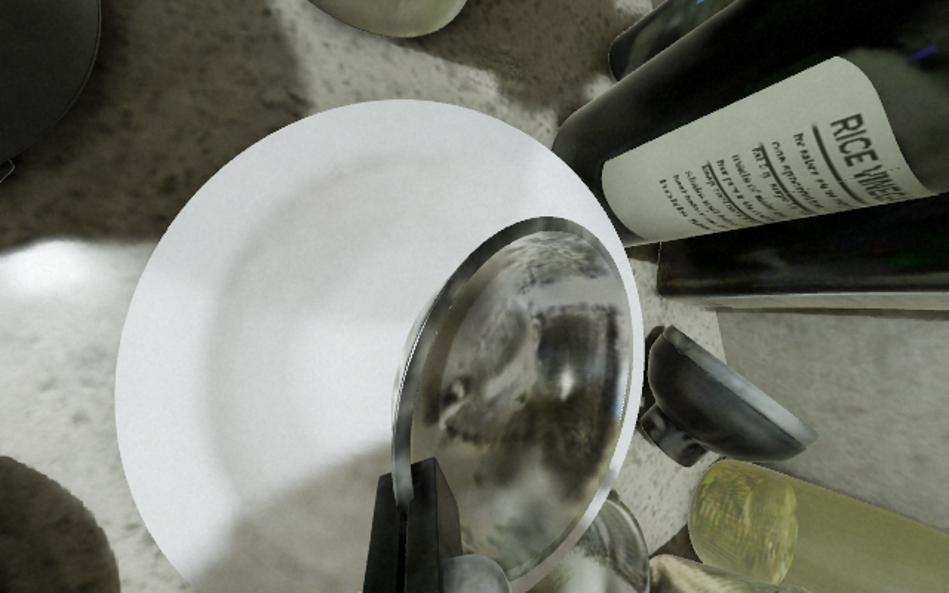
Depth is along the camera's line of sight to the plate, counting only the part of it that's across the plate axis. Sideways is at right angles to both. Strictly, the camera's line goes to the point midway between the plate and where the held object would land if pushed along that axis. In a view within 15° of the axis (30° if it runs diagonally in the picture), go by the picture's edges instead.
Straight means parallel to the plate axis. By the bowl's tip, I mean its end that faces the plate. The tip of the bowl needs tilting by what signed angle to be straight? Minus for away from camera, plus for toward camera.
-17.0°

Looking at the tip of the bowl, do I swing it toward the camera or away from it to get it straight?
Away
